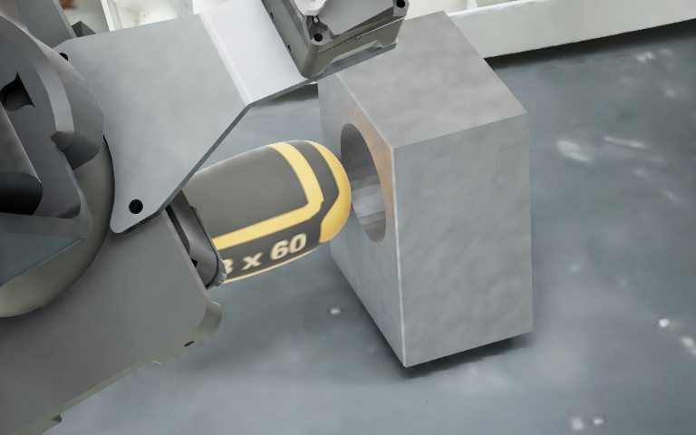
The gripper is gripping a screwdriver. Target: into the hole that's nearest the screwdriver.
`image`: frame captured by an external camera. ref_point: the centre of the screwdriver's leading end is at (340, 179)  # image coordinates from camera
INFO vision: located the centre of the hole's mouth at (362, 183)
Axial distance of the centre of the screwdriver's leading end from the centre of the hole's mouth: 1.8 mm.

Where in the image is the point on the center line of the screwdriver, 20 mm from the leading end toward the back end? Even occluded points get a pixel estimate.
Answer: (278, 201)
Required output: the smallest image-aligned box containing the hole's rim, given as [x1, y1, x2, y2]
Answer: [340, 122, 385, 243]
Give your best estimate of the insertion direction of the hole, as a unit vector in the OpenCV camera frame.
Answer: [0.93, -0.25, 0.26]
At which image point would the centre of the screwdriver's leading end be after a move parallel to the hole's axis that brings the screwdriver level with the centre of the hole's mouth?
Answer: (346, 177)
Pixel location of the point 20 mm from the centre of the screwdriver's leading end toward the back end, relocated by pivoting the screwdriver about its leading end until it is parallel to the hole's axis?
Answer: (272, 197)
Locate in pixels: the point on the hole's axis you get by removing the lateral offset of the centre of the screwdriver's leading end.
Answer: (356, 185)
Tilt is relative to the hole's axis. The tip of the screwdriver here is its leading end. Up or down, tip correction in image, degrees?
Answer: Down 5°
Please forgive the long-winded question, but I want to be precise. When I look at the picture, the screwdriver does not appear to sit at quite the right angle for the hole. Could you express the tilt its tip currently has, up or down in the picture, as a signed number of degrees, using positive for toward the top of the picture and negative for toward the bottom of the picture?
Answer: +5°
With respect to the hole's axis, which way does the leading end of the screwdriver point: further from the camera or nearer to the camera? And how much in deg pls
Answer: 11° further
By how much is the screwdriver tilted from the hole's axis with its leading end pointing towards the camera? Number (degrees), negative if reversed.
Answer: -11
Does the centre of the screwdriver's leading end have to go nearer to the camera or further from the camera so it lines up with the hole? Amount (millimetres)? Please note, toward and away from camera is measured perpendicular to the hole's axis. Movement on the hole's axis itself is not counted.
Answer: 15.2 mm nearer
